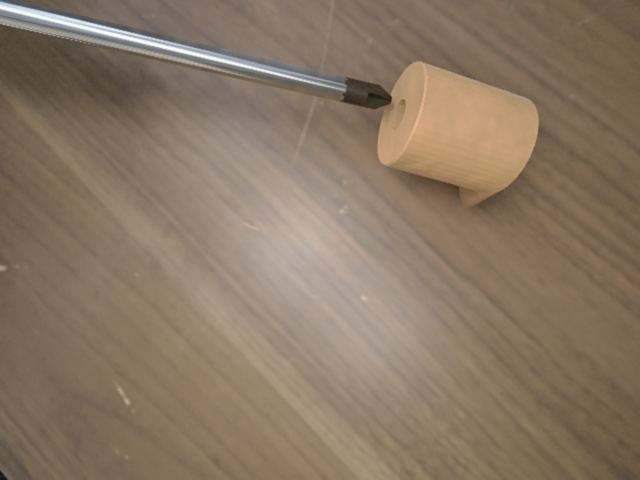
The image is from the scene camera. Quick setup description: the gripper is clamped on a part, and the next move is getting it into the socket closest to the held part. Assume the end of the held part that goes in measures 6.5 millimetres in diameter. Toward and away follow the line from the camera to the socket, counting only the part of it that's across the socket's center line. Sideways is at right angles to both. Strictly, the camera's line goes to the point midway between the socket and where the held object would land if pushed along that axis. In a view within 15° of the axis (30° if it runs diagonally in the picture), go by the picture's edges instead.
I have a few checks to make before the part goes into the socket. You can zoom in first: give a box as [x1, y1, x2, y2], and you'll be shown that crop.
[290, 30, 430, 170]
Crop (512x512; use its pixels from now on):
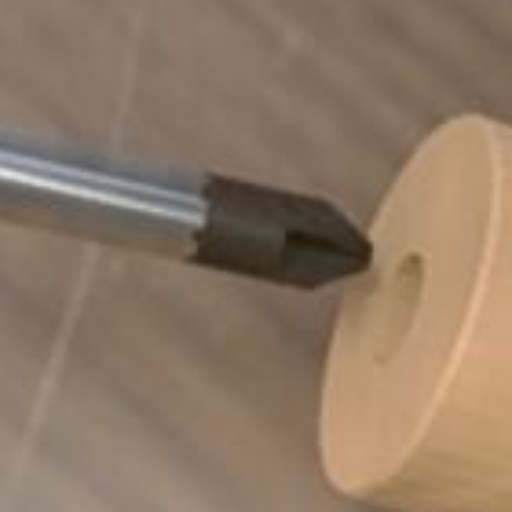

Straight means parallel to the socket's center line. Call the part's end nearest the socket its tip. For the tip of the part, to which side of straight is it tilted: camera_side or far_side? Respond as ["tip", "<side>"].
["tip", "camera_side"]

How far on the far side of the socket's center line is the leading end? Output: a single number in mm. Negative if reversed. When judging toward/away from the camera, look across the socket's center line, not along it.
5.6

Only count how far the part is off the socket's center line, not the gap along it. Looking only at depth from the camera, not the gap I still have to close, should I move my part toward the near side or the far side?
Toward the near side.

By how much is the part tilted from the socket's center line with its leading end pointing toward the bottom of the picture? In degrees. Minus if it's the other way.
-4

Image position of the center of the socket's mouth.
(397, 309)

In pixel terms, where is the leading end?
(369, 257)

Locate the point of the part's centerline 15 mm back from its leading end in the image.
(177, 213)

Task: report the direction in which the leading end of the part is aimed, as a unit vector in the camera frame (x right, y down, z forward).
[0.98, 0.18, 0.11]

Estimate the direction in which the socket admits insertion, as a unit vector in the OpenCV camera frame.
[0.95, 0.21, 0.23]

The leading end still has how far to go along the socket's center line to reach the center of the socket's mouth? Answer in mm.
1.6 mm

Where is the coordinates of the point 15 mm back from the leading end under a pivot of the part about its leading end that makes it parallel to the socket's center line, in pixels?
(183, 198)

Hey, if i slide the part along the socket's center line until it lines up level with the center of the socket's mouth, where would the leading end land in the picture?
(388, 263)
